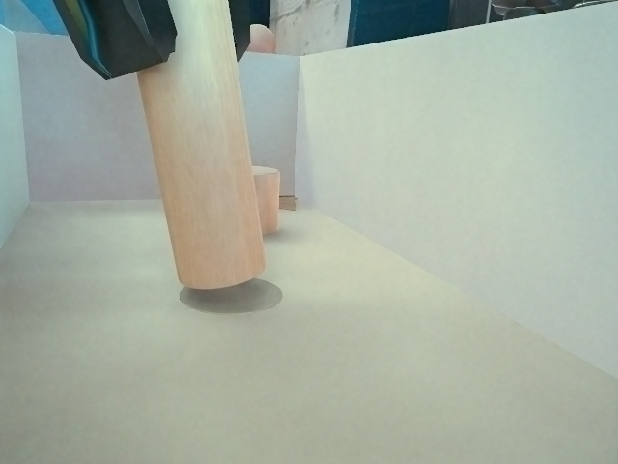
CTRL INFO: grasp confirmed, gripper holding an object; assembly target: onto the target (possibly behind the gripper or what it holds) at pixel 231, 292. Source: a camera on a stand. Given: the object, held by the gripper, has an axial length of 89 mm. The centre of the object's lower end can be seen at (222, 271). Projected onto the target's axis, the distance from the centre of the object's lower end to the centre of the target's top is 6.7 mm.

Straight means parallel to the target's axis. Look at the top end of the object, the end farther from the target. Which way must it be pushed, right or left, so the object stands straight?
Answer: Right
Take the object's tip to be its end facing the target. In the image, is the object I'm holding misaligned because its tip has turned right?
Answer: Yes
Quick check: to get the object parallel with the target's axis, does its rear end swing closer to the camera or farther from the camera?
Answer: Farther
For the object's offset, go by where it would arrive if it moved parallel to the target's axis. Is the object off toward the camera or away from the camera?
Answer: away from the camera
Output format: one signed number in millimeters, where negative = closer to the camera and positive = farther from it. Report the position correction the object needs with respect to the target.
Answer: -2.1
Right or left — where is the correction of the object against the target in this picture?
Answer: Right
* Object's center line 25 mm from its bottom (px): (210, 199)
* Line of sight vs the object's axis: 69°
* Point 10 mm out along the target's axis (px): (232, 264)
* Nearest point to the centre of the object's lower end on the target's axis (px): (231, 273)
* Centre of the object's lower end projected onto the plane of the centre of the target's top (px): (222, 290)
